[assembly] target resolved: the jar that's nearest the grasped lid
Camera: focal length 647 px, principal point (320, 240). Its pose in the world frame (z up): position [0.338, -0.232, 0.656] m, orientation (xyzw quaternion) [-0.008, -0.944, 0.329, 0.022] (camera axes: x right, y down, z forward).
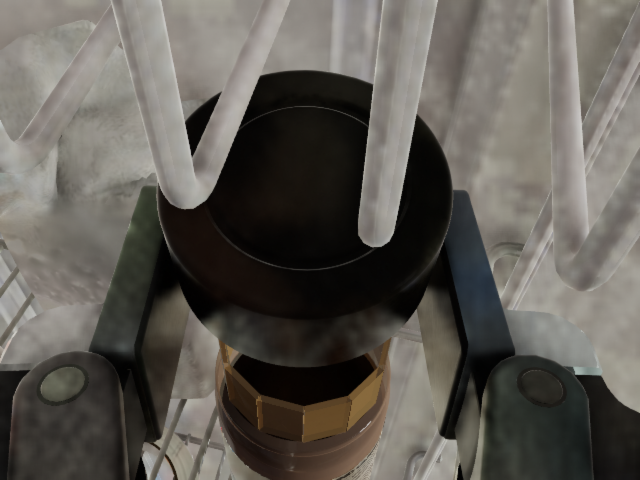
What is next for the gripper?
Tilt the grasped lid's top 8° away from the viewer, pivoting on its lower end. Shift the grasped lid 0.47 cm away from the viewer. Then slide it straight on.

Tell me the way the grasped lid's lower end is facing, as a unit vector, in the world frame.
[0.00, -0.14, -0.99]

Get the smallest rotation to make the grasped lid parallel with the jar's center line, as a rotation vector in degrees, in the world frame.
[8, 0, 0]

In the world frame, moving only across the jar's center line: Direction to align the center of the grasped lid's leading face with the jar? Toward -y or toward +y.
-y

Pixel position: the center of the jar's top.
(304, 329)

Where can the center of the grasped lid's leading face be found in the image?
(304, 243)

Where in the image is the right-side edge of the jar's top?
(391, 331)

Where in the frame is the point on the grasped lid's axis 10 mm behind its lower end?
(306, 211)

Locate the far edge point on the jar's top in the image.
(306, 259)

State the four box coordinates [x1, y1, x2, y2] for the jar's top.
[218, 259, 391, 410]

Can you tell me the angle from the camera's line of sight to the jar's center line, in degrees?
31°

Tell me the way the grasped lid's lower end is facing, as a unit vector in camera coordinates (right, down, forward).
[-0.04, 0.51, 0.86]

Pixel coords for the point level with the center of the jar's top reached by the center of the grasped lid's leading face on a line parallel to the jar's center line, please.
(301, 348)

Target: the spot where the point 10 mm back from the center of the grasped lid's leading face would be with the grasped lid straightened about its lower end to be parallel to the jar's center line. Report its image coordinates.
(306, 204)

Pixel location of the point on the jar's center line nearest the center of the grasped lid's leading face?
(308, 222)

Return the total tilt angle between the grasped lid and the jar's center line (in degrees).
8°
